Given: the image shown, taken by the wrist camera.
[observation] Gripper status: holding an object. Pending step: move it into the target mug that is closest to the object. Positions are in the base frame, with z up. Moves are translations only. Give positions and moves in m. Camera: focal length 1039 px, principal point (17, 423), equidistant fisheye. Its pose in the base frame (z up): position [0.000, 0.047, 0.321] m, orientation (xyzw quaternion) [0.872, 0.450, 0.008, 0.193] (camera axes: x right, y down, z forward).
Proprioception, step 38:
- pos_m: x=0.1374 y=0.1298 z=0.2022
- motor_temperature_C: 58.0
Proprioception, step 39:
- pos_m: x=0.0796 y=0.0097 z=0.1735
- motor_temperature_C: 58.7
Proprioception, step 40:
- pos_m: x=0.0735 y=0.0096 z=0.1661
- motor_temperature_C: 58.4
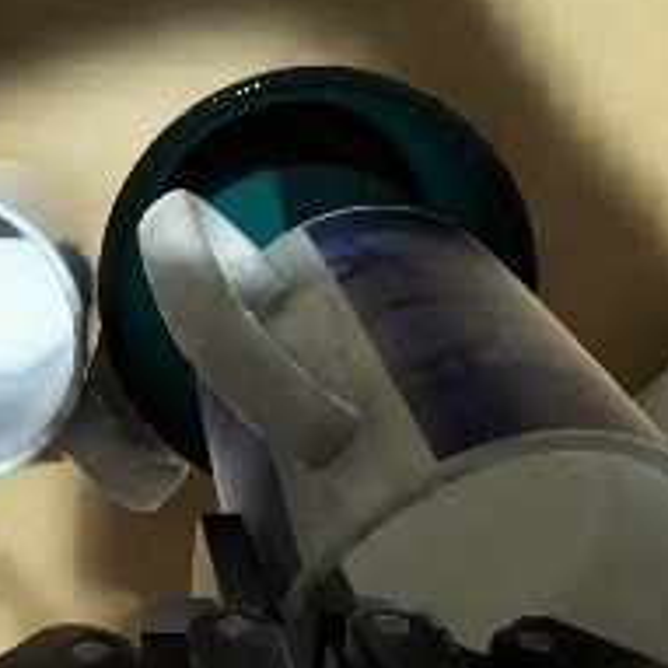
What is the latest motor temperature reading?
58.4 C
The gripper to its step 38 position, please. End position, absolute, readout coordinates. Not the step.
x=0.1374 y=0.1298 z=0.2022
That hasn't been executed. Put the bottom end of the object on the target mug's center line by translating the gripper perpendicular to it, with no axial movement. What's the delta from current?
x=-0.0154 y=0.0008 z=0.0000
